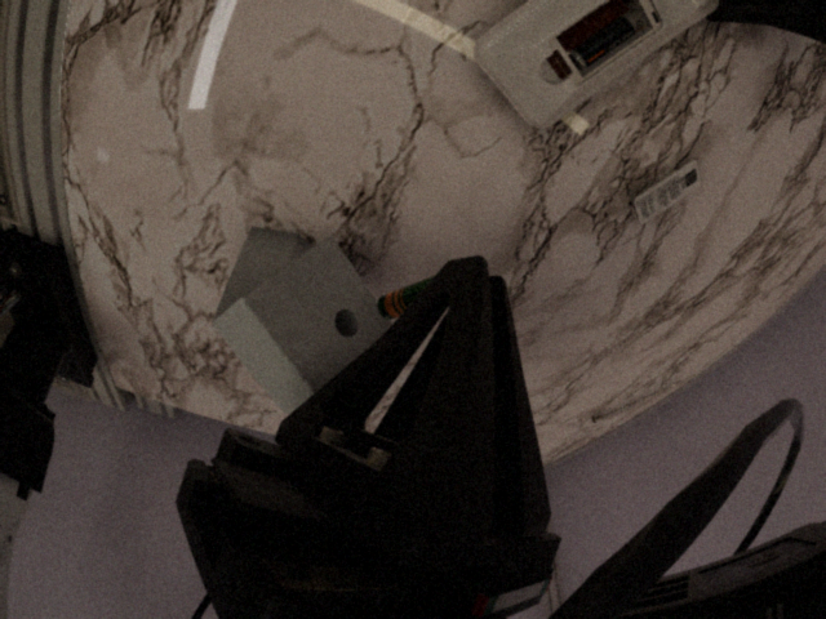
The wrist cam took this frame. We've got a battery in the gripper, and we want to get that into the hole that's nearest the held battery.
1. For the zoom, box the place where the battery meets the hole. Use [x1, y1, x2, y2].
[280, 250, 410, 380]
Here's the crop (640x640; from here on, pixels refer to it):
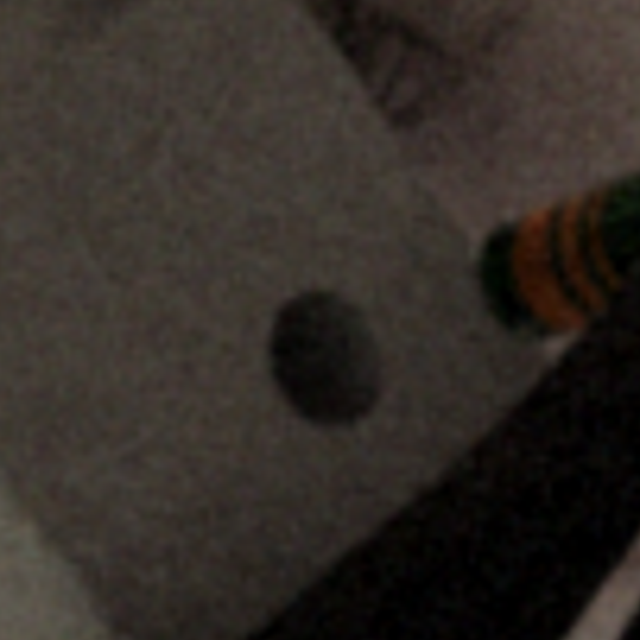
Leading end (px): (516, 284)
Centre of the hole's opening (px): (327, 359)
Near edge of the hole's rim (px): (274, 379)
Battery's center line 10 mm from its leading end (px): (603, 254)
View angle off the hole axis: 38 degrees
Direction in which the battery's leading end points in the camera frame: [-0.72, 0.23, 0.65]
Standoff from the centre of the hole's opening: 18 mm
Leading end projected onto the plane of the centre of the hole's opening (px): (382, 335)
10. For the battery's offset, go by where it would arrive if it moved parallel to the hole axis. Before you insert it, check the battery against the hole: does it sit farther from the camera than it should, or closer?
Farther
